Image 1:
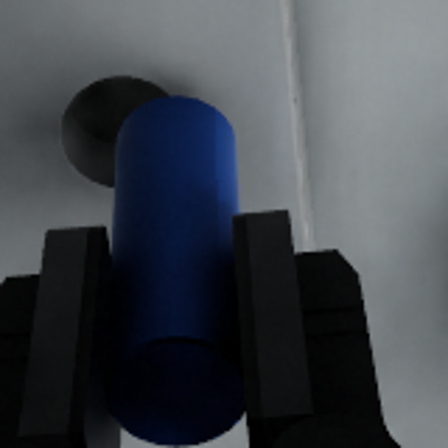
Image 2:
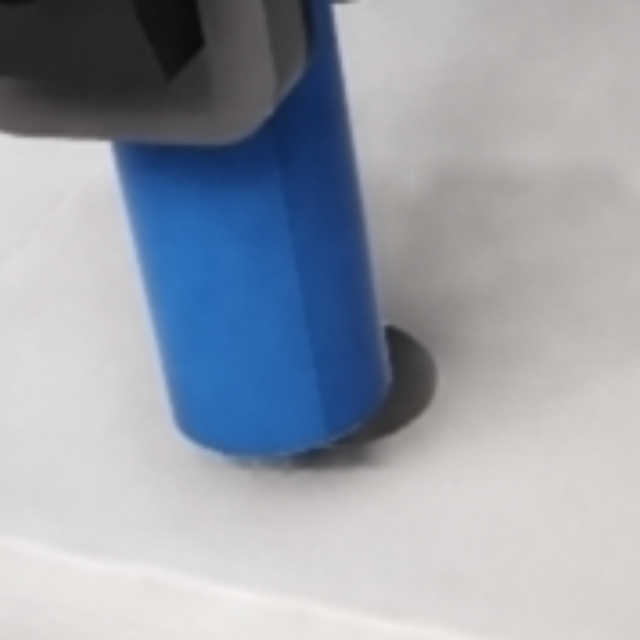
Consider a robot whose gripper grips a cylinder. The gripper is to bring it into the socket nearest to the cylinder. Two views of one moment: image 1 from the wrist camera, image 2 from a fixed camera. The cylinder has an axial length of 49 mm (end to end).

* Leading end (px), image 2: (282, 395)
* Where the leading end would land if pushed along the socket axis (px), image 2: (284, 432)
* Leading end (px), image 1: (176, 144)
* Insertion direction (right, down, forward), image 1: [0.00, -0.38, 0.92]
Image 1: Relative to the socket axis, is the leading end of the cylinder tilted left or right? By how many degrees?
0 degrees
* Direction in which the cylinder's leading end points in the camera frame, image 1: [0.01, -0.51, 0.86]
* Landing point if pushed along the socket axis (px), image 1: (175, 133)
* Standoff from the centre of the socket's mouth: 3 mm
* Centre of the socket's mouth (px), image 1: (122, 133)
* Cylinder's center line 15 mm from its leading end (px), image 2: (248, 216)
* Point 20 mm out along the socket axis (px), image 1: (119, 202)
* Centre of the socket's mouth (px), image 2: (328, 377)
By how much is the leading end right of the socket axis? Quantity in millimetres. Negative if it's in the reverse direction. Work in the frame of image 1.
7
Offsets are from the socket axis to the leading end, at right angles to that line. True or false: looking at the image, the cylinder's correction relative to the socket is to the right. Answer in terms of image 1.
False
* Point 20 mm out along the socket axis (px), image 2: (321, 153)
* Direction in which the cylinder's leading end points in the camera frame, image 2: [0.08, 0.87, 0.48]
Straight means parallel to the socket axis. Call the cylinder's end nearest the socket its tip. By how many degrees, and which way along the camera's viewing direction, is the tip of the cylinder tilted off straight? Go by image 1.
8° toward the camera
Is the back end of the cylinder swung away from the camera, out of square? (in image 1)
Yes
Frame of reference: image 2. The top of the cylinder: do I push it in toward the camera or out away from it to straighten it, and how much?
In toward the camera, 4 degrees
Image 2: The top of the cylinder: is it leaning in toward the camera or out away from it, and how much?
Out away from the camera, 4 degrees
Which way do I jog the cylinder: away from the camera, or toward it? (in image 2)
away
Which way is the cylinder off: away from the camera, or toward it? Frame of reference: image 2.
toward
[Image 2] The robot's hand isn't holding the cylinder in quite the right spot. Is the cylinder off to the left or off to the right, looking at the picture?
It's off to the left.
